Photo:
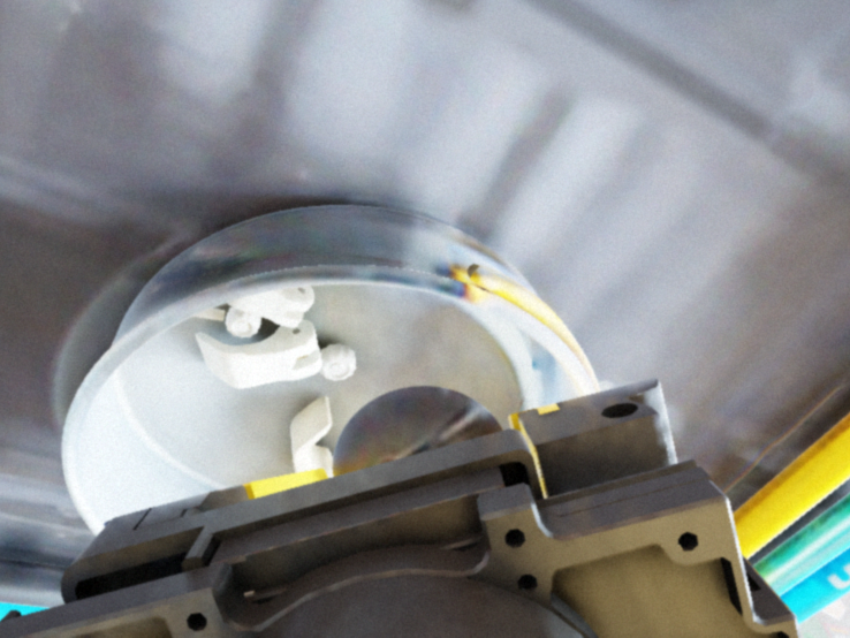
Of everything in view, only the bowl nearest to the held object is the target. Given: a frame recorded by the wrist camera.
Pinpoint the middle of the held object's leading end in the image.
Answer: [422, 466]
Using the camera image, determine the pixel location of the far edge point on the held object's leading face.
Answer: [423, 542]
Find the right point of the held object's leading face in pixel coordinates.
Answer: [511, 462]
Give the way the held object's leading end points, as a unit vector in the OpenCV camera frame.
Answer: [-0.05, -0.31, 0.95]
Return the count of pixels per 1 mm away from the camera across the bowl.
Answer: 2.1
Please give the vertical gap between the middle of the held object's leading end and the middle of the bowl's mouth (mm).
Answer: 12.2
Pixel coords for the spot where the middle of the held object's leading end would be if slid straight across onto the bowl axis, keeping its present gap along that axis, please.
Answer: [347, 521]
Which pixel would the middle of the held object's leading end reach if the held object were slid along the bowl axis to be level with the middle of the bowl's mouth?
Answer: [418, 432]
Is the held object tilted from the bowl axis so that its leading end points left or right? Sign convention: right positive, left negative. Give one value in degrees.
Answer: 3
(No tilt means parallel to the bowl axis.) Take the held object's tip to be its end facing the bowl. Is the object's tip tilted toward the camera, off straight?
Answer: No.
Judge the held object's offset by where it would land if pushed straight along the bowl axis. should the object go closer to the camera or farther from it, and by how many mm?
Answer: farther from the camera, 21.3 mm
